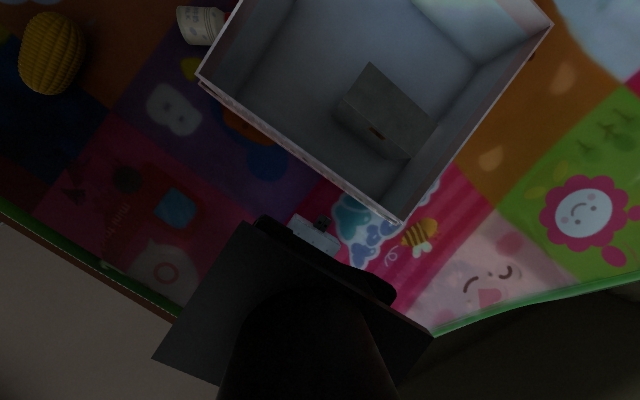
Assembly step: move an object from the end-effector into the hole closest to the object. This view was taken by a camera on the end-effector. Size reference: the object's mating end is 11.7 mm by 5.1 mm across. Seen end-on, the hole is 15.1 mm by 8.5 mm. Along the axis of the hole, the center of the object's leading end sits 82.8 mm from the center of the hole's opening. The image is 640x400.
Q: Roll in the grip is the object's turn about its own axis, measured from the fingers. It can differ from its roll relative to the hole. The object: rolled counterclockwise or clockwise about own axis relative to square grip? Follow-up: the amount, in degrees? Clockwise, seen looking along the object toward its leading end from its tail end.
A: Can't tell exactly from this view: probably between 32 degrees clockwise and 4 degrees counterclockwise. I'd look again from closer, or from another side.
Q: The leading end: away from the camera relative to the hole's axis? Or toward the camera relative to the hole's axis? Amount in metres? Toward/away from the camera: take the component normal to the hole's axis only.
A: Unclear from this view: somewhere between 0.0040 m toward and 0.0060 m away. A closer look or another angle would help.
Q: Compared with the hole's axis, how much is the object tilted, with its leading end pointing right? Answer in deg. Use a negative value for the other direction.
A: -2
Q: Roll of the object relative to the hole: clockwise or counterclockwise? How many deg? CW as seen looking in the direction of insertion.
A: Can't tell exactly from this view: probably between 23 degrees clockwise and 12 degrees counterclockwise. I'd look again from closer, or from another side.
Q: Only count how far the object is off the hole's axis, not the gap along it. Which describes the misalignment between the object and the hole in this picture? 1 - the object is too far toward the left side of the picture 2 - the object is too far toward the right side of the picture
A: 2
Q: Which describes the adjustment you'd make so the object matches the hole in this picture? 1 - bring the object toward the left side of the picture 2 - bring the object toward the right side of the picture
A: 1
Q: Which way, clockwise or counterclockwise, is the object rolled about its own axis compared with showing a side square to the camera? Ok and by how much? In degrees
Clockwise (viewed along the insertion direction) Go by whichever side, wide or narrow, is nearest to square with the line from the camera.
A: Hard to tell from this view: probably between 24 degrees clockwise and 11 degrees counterclockwise. I'd look again from closer, or from another side.
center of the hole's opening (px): (376, 133)
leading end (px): (326, 216)
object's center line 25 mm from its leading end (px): (310, 240)
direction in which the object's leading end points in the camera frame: [0.56, -0.82, -0.08]
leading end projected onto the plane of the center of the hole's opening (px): (384, 138)
